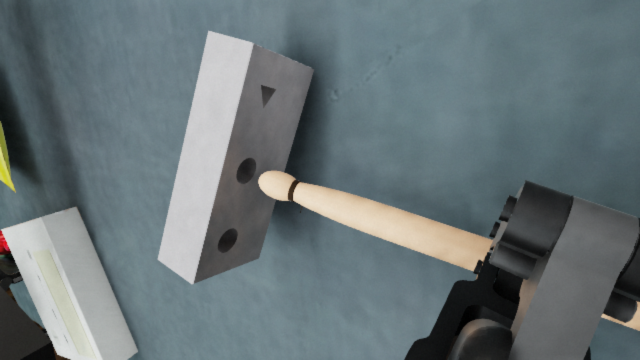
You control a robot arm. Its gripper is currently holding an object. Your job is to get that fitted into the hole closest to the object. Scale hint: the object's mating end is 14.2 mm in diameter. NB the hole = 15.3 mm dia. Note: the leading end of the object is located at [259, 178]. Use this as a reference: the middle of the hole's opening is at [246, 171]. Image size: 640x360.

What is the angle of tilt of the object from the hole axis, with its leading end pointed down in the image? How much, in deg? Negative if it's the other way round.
+6
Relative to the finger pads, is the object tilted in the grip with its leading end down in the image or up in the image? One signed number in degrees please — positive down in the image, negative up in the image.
0
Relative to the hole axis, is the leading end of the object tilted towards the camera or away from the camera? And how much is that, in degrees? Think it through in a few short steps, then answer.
If it were straight, the object would be seen about 56° from end-on
It's seen about 65° from end-on
Its back end leans 65 - 56 = 9° away from the camera, so its leading end points towards the camera
Answer: Towards, 9 degrees
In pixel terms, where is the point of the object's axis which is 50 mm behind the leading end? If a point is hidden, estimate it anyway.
[349, 209]
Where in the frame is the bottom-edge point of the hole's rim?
[240, 183]
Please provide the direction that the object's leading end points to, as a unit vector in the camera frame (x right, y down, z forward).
[-0.91, -0.30, 0.28]
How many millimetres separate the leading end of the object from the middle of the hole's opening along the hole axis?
11.7 mm
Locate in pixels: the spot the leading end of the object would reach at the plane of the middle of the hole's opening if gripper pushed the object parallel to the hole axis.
[243, 170]
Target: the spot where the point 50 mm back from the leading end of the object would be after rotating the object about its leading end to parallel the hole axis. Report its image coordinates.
[341, 217]
